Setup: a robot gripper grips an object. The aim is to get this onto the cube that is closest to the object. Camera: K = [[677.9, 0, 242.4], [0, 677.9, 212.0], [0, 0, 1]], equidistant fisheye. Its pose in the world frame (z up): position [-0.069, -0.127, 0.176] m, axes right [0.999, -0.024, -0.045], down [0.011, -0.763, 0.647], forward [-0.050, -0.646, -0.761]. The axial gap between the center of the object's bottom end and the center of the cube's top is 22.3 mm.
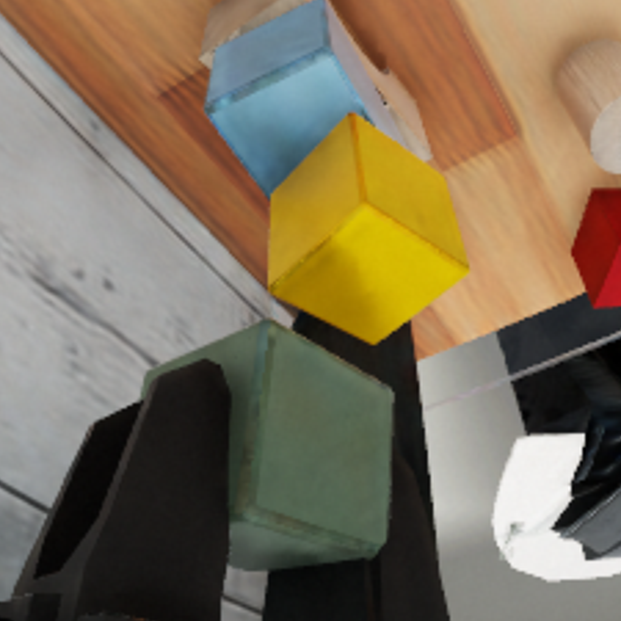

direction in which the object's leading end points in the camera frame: [0.12, -0.76, 0.64]
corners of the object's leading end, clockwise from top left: [142, 367], [269, 310], [397, 386], [266, 426]
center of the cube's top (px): [370, 284]
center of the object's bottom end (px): [267, 378]
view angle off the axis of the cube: 46.8 degrees
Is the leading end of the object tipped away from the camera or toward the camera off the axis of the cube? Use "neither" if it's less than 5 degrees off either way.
toward
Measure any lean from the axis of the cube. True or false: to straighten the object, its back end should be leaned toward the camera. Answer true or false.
true
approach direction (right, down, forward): [0.05, -0.65, 0.76]
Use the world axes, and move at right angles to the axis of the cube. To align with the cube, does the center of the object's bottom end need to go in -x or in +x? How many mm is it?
+x, 18.6 mm
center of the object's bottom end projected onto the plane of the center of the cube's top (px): [270, 280]
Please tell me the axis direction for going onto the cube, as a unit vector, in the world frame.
[0.00, 0.00, -1.00]
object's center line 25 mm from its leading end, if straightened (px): [263, 519]
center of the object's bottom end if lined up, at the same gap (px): [381, 381]
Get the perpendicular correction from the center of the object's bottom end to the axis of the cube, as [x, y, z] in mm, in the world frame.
[18.6, -0.9, 0.0]
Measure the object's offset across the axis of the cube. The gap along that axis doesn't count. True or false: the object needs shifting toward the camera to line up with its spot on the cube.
False
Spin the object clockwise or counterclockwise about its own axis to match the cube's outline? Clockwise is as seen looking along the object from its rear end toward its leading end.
counterclockwise
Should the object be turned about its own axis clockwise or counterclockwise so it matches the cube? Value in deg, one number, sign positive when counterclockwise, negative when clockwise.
8.6
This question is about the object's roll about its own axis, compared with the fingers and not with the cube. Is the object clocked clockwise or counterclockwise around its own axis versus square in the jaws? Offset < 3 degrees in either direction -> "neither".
clockwise
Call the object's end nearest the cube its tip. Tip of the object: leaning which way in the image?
Right
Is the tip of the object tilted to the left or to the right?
The tip is tilted to the right.
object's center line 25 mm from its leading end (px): [249, 527]
